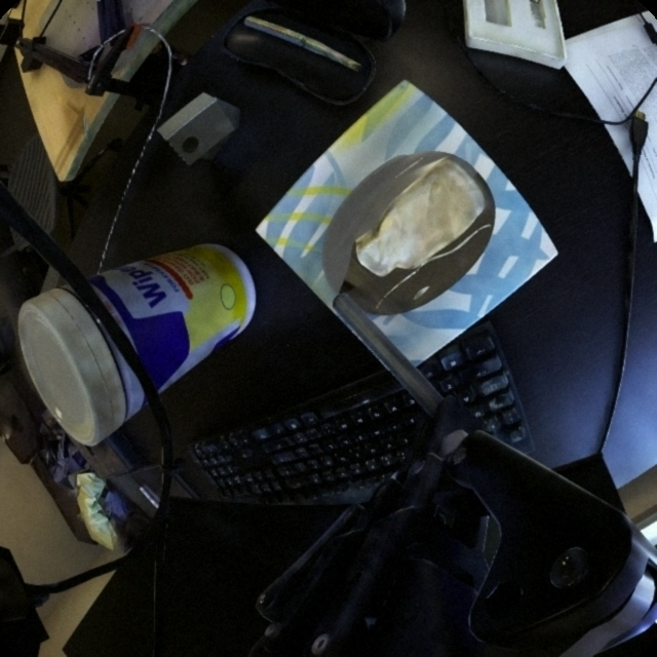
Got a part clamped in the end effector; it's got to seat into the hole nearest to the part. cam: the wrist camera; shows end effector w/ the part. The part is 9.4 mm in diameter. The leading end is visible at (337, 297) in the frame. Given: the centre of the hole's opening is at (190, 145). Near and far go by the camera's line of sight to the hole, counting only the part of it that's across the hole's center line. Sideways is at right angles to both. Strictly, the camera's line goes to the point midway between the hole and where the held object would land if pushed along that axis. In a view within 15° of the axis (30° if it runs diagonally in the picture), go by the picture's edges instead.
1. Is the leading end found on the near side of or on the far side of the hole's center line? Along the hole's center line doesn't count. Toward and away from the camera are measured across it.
Near side
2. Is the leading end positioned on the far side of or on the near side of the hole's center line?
Near side
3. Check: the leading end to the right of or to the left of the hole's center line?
Left
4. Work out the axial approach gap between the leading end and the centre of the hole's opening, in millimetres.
185
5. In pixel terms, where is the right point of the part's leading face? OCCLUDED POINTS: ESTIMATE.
(343, 291)
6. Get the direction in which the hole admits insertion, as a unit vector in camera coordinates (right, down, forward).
[-0.64, -0.71, 0.30]
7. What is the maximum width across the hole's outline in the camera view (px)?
19
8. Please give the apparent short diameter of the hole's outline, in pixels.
15
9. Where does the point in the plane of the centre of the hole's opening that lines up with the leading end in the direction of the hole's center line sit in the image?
(185, 144)
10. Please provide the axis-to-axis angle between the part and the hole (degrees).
2
